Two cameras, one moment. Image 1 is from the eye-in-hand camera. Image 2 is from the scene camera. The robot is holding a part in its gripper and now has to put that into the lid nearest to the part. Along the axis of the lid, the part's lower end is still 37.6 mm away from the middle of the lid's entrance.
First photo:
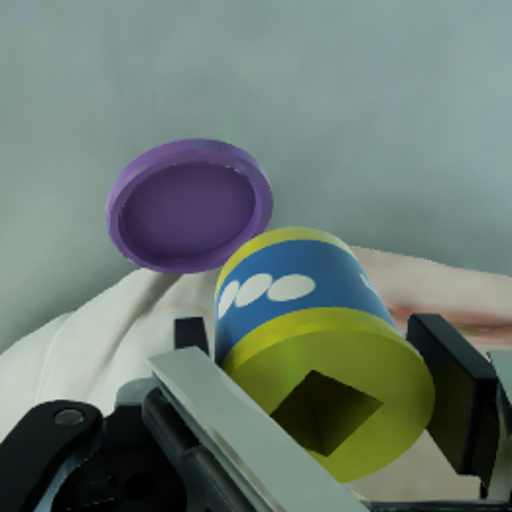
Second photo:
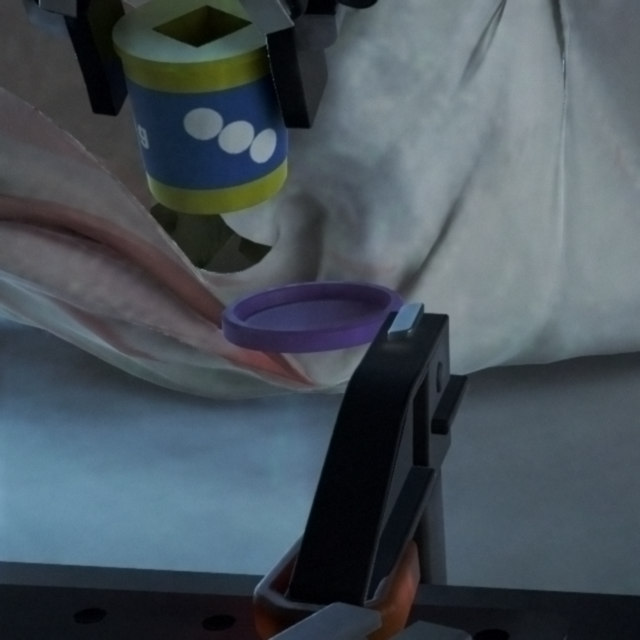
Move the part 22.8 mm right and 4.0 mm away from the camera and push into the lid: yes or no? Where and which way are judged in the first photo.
No. That move goes the wrong way. Swing the part's back end 15° away from the camera, pivoting on its leading end. Shift the part 22.8 mm left and 4.0 mm away from the camera. Then slide it straight in.
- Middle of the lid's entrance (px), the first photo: [190, 219]
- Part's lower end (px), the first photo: [286, 286]
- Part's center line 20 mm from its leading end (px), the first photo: [299, 333]
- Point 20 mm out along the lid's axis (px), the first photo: [198, 267]
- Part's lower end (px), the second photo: [218, 182]
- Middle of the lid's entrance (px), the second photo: [312, 305]
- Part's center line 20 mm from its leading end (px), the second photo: [211, 118]
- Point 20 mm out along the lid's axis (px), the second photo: [306, 236]
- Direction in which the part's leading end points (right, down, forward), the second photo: [0.08, 0.85, 0.52]
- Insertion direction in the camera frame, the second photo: [0.07, 0.96, 0.28]
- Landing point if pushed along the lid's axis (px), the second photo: [230, 313]
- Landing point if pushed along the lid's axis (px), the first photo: [262, 192]

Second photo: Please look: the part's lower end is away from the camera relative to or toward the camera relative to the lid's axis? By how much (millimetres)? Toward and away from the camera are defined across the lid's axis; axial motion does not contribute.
Toward, 1.0 mm
